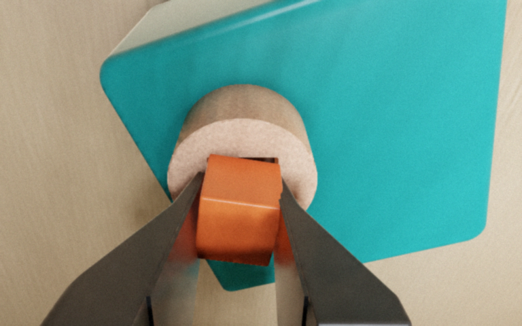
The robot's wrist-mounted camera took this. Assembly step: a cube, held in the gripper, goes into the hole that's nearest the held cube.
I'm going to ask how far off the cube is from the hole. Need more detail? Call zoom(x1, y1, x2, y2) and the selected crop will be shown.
zoom(170, 110, 300, 240)
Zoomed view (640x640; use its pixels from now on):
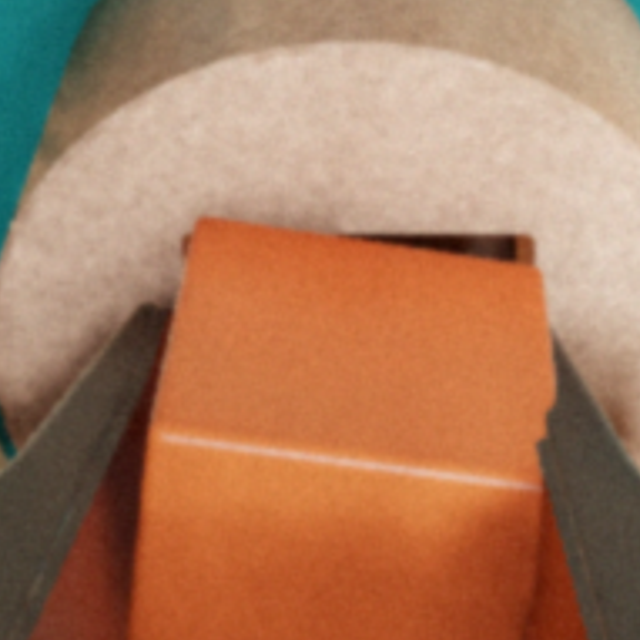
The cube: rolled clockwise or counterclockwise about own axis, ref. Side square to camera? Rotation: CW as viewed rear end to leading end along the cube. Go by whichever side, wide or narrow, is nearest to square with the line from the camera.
clockwise
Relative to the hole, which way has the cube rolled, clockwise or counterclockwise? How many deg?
9° clockwise
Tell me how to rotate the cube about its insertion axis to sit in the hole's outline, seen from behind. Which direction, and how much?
Counterclockwise, 9 degrees
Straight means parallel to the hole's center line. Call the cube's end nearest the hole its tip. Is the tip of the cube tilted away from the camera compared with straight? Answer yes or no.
yes
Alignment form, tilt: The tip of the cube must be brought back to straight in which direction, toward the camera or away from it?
The tip must be brought back 2° toward the camera.
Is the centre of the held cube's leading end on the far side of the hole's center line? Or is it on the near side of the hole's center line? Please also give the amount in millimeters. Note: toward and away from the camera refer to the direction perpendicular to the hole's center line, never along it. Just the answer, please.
1 mm to the near side
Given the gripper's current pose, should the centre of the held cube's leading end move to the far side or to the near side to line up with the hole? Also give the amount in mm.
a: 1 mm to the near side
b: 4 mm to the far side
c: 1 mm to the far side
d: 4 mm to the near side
c
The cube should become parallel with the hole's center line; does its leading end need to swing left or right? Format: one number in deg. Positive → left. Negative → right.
1
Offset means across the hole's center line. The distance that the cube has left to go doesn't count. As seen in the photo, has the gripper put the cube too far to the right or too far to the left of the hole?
It has put it too far to the left.
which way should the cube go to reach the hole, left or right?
right
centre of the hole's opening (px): (360, 376)
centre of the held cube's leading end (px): (345, 379)
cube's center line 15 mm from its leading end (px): (338, 490)
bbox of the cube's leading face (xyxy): [160, 209, 545, 529]
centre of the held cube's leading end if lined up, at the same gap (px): (359, 393)
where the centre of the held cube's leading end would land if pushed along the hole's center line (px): (345, 362)
